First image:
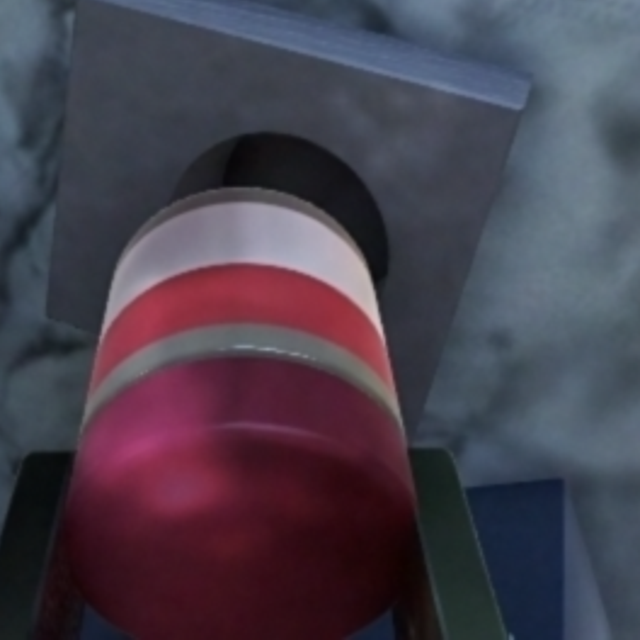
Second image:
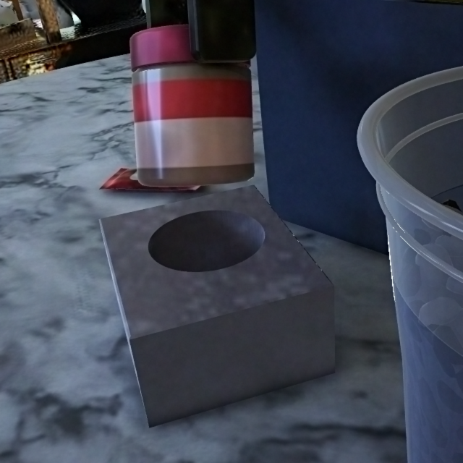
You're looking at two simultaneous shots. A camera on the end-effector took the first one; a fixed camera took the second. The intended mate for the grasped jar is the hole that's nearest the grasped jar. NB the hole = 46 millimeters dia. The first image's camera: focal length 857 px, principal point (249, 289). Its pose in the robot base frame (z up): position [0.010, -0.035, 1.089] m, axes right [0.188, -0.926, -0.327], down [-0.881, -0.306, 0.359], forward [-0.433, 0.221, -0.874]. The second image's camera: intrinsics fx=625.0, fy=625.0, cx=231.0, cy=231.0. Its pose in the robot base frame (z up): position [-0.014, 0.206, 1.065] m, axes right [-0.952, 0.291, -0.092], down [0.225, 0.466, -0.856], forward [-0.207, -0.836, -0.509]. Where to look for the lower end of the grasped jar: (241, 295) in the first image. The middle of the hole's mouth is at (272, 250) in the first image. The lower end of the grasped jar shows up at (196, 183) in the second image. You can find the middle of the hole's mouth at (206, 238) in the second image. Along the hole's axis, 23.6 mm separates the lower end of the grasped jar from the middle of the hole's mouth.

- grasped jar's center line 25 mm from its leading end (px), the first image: (242, 395)
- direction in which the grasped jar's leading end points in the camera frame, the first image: [-0.01, -0.58, 0.82]
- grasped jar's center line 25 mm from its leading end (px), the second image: (193, 115)
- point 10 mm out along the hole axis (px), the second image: (203, 216)
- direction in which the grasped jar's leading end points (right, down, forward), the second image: [0.04, 0.99, 0.13]
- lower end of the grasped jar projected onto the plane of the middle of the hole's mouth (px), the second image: (203, 236)
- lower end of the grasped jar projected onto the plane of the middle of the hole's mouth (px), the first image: (282, 250)
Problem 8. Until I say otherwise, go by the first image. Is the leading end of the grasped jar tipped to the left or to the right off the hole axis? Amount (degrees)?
left, 19 degrees
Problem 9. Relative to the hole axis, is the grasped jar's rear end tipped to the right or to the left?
right
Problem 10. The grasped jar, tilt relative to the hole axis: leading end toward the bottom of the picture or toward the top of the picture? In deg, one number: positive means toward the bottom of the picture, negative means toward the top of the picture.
-13
